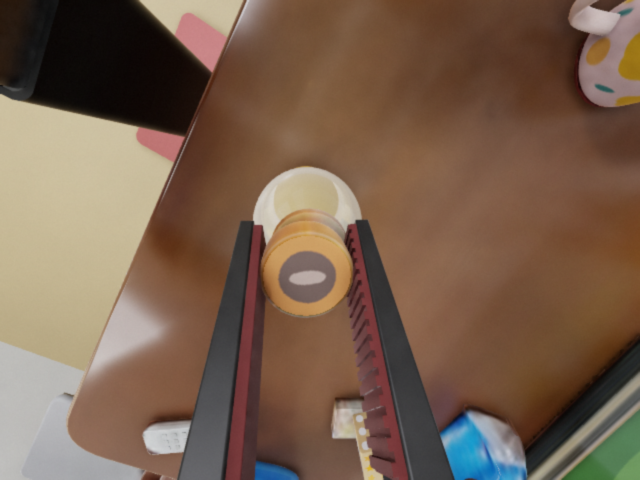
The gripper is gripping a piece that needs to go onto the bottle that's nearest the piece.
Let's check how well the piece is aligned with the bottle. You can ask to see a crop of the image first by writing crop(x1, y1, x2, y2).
crop(230, 190, 390, 350)
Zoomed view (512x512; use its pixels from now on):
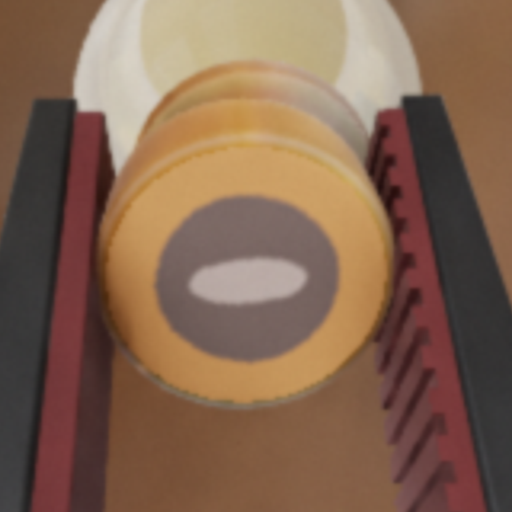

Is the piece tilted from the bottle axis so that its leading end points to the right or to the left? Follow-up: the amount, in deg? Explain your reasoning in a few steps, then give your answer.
Leading end at (243, 230)
10 mm back along its center line: (246, 266)
If it were straight, that would be at (244, 264)
The difference has a component of 2.5 px to the right
At about 9.27 px/mm, that's 2.5 / 9.27 = 0.3 mm
Its back end leans asin(0.3 / 10) = 2° that way, so its leading end points to the left
Final answer: 2° left

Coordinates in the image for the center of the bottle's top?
(255, 194)

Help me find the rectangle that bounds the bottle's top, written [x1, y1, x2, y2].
[132, 74, 376, 304]

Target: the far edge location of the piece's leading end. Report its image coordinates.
(250, 349)

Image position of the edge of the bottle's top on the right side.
(378, 187)

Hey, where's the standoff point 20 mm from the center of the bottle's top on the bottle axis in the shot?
(260, 253)

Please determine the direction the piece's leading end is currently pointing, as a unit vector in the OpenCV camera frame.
[-0.09, -0.30, 0.95]

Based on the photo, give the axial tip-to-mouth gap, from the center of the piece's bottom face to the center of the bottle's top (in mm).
12.9

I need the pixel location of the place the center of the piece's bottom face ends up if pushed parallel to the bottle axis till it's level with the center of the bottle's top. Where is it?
(242, 194)

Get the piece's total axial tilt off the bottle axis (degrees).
2
